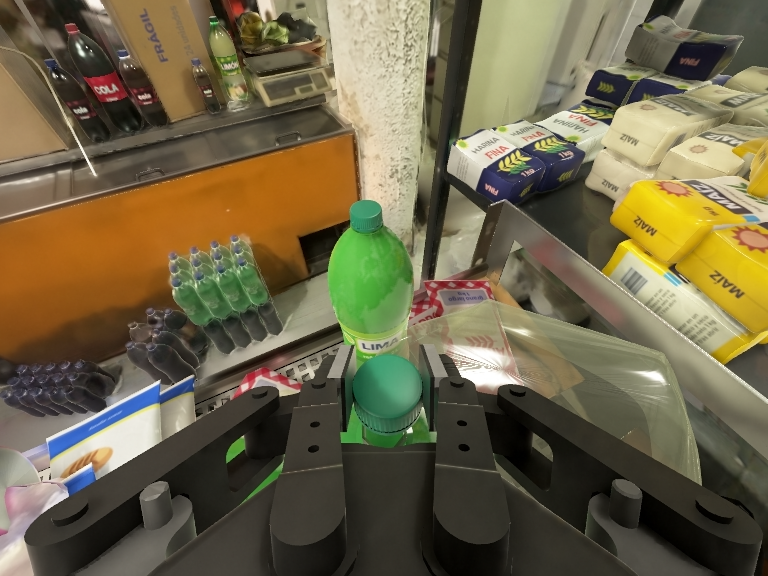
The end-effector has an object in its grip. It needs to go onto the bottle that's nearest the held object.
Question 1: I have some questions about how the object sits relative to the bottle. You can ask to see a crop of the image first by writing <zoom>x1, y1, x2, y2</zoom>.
<zoom>320, 350, 460, 490</zoom>
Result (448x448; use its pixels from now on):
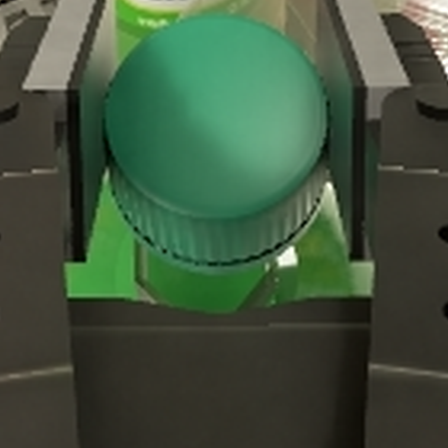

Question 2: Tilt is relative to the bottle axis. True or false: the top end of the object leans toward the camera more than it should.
False

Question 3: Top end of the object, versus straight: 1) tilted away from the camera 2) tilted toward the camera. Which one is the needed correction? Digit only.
2

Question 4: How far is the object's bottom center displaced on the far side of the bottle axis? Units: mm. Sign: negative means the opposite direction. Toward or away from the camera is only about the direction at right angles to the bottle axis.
0.1

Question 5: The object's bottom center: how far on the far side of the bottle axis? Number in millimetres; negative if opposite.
0.1

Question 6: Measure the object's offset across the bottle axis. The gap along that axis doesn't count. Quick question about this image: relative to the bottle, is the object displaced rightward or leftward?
It's displaced rightward.

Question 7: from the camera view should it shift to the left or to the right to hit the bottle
to the left
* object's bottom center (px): (217, 162)
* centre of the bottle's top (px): (204, 244)
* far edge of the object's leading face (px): (212, 65)
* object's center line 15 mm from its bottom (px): (216, 110)
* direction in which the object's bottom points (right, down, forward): [0.02, 0.71, 0.71]
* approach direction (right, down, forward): [0.02, 0.65, 0.76]
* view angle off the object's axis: 26°
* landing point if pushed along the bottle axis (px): (220, 242)
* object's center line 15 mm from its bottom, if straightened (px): (216, 118)
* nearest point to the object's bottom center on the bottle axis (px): (198, 163)
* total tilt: 4°
